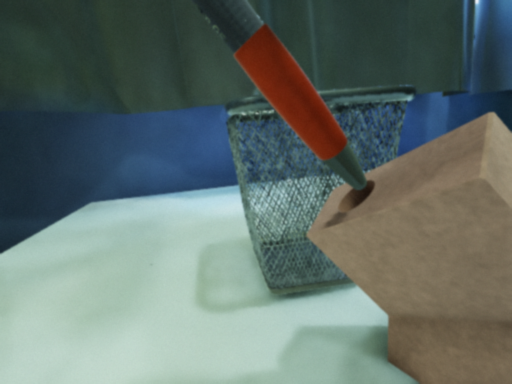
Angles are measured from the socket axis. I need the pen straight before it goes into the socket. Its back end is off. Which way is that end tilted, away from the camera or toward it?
Toward the camera.
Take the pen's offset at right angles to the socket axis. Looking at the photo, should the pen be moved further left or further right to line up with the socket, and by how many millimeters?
Further left, 4 mm
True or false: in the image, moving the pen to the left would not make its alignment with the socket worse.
True
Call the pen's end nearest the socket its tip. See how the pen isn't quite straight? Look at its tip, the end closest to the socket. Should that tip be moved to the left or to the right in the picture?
Right
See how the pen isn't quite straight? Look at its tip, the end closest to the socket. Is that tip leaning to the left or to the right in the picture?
Left
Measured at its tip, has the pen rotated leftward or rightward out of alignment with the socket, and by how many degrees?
Leftward, 5°
